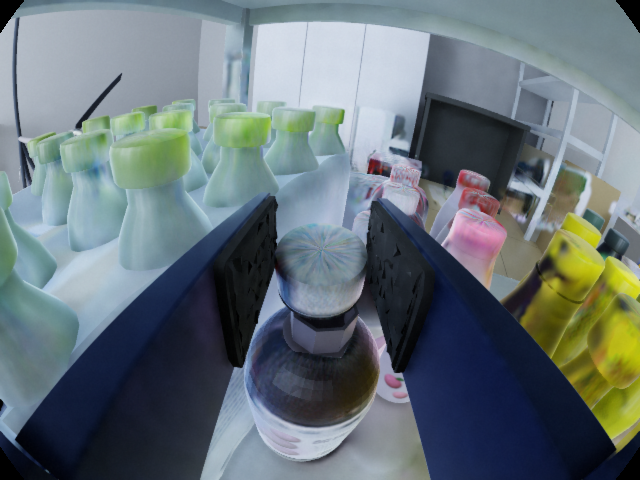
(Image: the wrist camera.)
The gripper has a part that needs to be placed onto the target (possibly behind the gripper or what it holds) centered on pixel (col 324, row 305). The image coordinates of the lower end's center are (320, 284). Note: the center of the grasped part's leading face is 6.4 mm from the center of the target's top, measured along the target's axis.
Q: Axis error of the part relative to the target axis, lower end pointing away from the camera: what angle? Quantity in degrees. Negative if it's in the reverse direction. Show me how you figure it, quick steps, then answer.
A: If it were straight, the part would be seen about 48° from end-on
It's seen about 39° from end-on
Its tail end leans 48 - 39 = 9° closer to the camera, so its lower end points farther from the camera
Answer: +9
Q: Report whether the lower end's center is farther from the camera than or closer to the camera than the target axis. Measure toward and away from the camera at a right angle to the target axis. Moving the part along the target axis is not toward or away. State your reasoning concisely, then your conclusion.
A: Lower end at (320, 284), target at (324, 305)
Gap along the axis ≈ 6.4 mm
Pushed straight on, it lands at (318, 296)
Its miss has a component of 8.2 px farther from the camera
Scale that way ≈ 1.83 px/mm
Offset = 8.2 / 1.83 = 4.5 mm
Answer: farther
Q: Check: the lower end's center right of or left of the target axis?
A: left
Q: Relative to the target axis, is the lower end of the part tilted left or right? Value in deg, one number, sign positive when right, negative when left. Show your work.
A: Lower end at (320, 284)
10 mm back along its center line: (320, 266)
If it were straight, that would be at (323, 263)
The difference has a component of 1.9 px left
At about 2.83 px/mm, that's 1.9 / 2.83 = 0.7 mm
Its tail end leans asin(0.7 / 10) = 4° that way, so its lower end points right
Answer: +4
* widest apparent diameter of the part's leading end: 84 px
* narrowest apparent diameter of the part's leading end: 65 px
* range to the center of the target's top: 10.1 cm
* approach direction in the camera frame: [-0.11, 0.83, 0.54]
